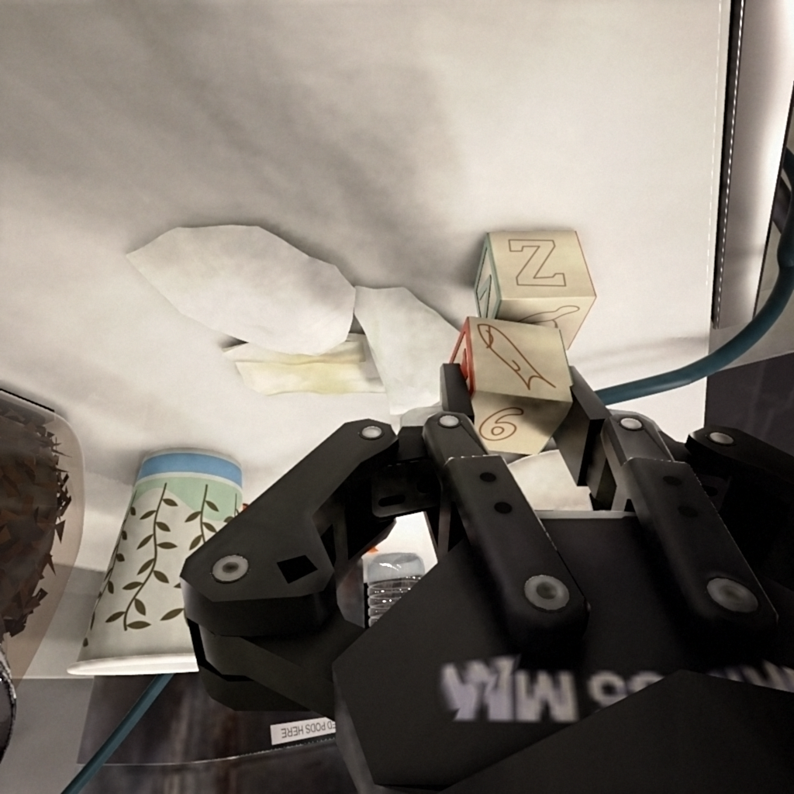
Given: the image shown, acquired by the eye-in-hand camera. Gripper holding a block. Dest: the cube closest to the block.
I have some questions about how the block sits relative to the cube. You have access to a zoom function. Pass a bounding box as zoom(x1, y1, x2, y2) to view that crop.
zoom(350, 210, 640, 500)
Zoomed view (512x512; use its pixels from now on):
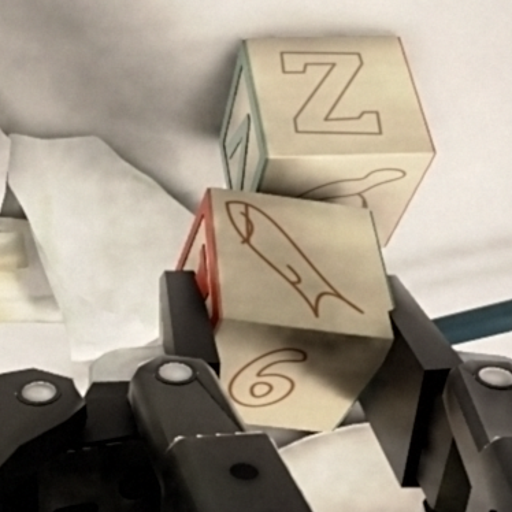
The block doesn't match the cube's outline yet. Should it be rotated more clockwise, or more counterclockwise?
It should be rotated more counterclockwise.
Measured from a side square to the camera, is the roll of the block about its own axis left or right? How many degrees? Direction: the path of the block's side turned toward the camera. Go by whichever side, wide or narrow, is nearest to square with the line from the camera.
Right, 23.9°
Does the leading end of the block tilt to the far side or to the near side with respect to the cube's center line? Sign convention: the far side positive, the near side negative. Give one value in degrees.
8.6
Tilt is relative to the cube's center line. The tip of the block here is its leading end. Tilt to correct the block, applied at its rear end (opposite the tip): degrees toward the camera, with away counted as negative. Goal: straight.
-8.6°
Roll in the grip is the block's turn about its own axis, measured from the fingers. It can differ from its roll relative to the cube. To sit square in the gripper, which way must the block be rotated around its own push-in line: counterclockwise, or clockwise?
It must be rotated counterclockwise, by 9.7 degrees.
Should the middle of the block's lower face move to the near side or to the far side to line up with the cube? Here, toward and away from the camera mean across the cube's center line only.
Near side
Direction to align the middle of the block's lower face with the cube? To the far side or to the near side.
Near side
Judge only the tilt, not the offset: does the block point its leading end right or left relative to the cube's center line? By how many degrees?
Right, 1.4°
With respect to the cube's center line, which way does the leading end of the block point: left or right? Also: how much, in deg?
Right, 1.4°
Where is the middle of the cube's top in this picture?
(330, 207)
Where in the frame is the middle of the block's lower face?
(263, 251)
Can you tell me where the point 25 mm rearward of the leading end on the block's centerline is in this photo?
(278, 359)
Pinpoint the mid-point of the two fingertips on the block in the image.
(269, 321)
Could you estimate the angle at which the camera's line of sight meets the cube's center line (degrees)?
55.4°
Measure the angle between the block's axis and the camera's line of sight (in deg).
48.6°
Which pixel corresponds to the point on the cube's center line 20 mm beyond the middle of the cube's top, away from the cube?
(351, 298)
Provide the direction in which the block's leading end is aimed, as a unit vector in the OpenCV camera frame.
[0.02, -0.80, 0.61]
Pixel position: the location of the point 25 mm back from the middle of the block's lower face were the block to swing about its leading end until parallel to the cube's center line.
(284, 368)
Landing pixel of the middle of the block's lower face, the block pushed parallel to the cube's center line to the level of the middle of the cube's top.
(258, 226)
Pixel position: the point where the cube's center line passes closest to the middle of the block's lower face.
(336, 233)
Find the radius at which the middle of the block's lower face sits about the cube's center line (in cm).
1.4 cm
